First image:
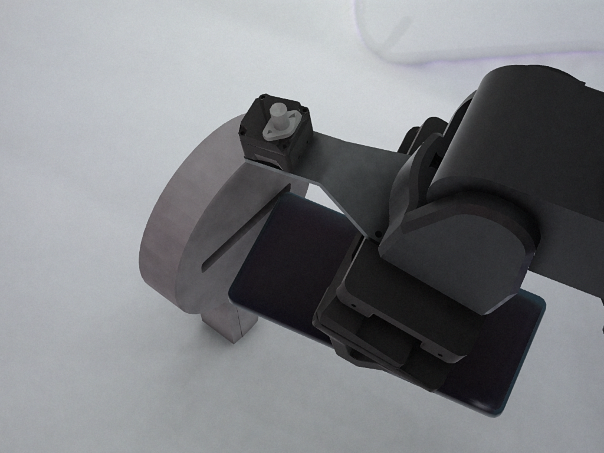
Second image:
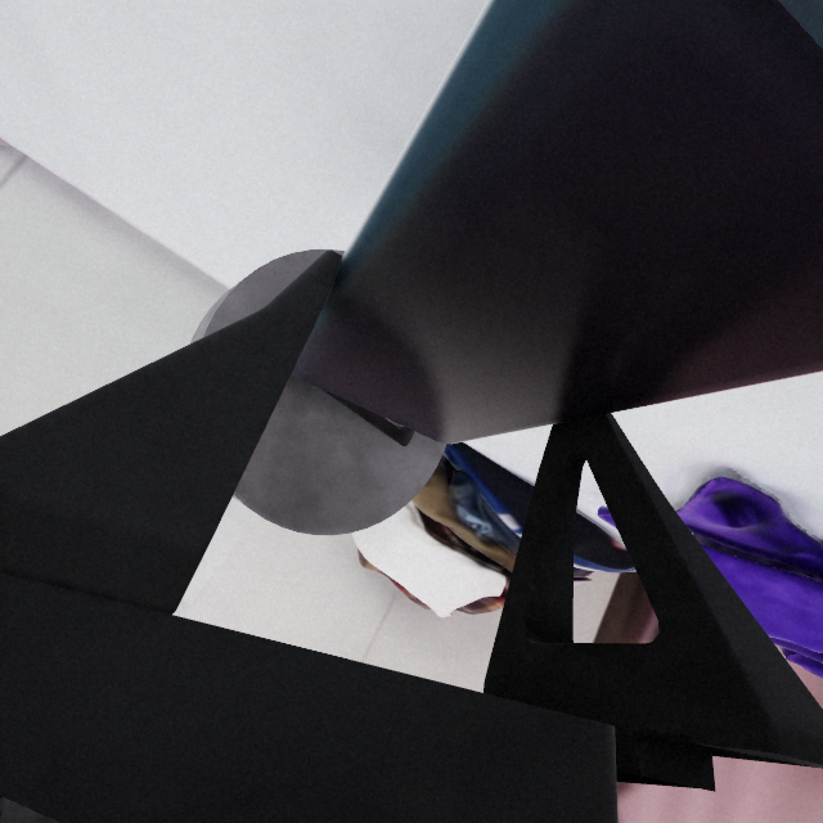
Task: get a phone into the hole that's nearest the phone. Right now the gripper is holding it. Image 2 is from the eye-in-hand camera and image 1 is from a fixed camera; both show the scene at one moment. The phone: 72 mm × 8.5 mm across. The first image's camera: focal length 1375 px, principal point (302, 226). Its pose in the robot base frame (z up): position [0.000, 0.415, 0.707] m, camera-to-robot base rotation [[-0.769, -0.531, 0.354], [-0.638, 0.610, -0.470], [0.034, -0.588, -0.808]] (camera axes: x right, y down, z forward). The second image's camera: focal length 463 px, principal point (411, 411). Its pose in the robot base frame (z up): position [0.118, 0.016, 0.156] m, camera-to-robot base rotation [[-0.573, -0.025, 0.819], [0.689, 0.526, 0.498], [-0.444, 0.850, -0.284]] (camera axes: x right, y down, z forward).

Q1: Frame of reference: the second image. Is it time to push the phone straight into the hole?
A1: Not yet. Swing the phone's rear end 11° toward the bottom of the picture and 11° away from the viewer, pivoting on its leading end. Turn it 7° clockwise, as seen from its rear end. Move the phone 3 mm toward the top of the picture and 5 mm toward the viewer. Then slide it straight in.
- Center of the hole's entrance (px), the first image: (247, 227)
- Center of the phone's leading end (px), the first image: (254, 244)
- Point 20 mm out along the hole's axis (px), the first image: (275, 247)
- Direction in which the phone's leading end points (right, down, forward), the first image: [-0.91, -0.38, 0.18]
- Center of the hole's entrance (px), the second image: (348, 393)
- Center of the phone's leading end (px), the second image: (371, 401)
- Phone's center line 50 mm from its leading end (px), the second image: (426, 371)
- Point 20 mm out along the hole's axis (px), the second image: (373, 393)
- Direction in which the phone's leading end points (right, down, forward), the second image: [-0.40, 0.16, 0.91]
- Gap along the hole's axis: 10 mm
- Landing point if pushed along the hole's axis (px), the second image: (358, 401)
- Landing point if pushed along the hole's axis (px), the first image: (239, 233)
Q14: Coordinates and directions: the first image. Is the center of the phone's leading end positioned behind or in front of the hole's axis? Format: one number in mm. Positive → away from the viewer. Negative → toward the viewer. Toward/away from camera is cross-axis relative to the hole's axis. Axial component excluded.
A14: -3
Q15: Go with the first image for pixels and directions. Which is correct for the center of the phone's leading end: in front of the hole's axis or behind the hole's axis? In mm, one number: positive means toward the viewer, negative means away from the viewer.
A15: 3
